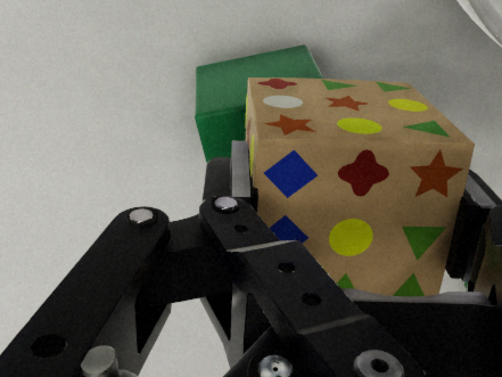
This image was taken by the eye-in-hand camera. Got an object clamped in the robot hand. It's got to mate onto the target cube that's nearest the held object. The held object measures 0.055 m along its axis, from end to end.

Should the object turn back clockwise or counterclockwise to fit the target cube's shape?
counterclockwise

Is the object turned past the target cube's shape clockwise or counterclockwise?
clockwise

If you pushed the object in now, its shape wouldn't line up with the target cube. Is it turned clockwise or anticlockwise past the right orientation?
It's turned clockwise past it.

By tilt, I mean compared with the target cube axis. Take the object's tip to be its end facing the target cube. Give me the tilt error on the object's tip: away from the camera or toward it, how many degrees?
Away from the camera, 6°

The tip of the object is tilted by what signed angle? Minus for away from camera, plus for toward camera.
-6°

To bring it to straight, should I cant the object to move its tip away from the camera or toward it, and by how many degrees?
Tip toward the camera, 6°

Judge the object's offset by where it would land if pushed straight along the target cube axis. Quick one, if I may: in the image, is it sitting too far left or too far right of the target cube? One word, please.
right

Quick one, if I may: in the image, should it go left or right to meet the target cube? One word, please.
left

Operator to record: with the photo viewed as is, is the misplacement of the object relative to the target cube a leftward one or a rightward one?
Rightward

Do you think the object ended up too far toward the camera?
Yes

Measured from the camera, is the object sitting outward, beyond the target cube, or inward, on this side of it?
Inward

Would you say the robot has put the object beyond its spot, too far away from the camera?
No
